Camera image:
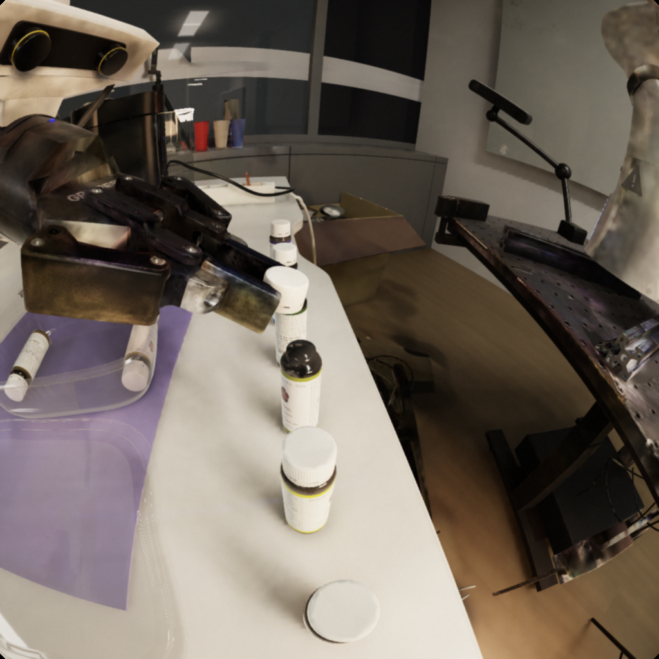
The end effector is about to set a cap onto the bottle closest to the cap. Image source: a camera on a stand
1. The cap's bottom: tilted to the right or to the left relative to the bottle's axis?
Left
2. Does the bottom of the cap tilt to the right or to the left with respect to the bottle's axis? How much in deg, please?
12° left
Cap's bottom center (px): (281, 301)
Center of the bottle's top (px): (301, 348)
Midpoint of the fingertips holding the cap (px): (278, 300)
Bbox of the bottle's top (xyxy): [286, 339, 316, 358]
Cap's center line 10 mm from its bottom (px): (285, 283)
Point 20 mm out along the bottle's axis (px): (301, 318)
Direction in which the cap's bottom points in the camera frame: [-0.28, 0.78, 0.56]
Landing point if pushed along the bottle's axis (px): (282, 349)
